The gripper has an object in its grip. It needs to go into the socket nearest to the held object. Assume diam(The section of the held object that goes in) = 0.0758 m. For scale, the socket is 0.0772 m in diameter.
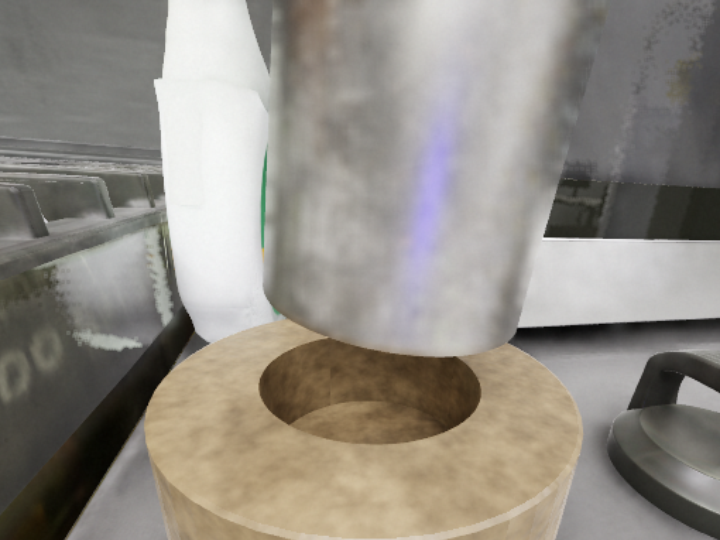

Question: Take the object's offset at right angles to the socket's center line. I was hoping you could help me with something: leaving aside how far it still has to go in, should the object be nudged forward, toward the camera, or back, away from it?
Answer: back
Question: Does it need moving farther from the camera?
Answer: Yes.
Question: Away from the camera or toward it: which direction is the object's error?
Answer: Toward the camera.
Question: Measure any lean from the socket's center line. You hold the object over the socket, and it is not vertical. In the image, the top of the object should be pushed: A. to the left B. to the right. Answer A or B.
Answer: A
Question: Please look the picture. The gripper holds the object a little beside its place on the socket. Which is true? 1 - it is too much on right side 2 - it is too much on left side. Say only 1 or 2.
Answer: 1
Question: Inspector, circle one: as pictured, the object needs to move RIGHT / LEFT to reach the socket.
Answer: Left
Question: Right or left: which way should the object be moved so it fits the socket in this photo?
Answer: left
